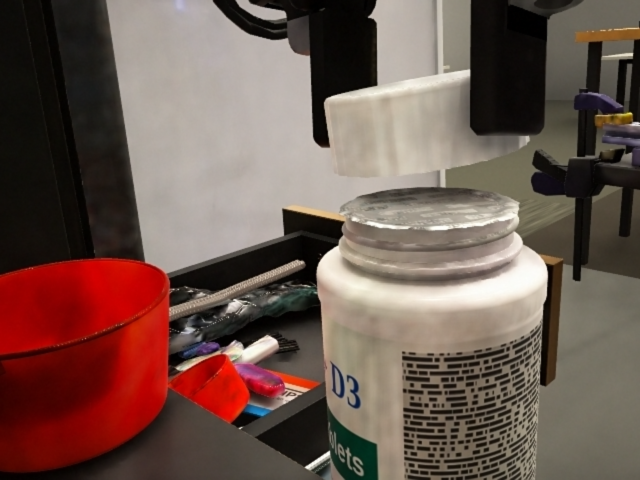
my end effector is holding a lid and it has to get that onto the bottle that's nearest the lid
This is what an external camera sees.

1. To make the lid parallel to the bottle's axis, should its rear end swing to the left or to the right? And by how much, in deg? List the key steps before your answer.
Bottom at [428, 155]
10 mm back along its center line: [423, 117]
If it were straight, that would be at [427, 117]
The difference has a component of 4.7 px to the left
At about 3.87 px/mm, that's 4.7 / 3.87 = 1.2 mm
Its rear end leans asin(1.2 / 10) = 7° that way, so its bottom points to the right
Answer: right, 7°
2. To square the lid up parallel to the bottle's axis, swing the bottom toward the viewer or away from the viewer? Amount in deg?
away, 1°
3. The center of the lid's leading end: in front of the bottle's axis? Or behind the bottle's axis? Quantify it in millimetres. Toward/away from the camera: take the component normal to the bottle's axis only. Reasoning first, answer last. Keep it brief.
Bottom at [428, 155], bottle at [428, 203]
Gap along the axis ≈ 6.4 mm
Pushed straight on, it lands at [428, 178]
Its miss has a component of 24.5 px away from the viewer
Scale that way ≈ 0.9 px/mm
Offset = 24.5 / 0.9 = 27.2 mm
Answer: behind, 27.2 mm
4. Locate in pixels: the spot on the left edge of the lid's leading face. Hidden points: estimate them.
[334, 169]
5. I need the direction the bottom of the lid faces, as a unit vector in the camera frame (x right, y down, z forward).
[0.18, 0.95, 0.25]
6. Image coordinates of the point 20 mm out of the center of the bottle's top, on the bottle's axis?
[427, 115]
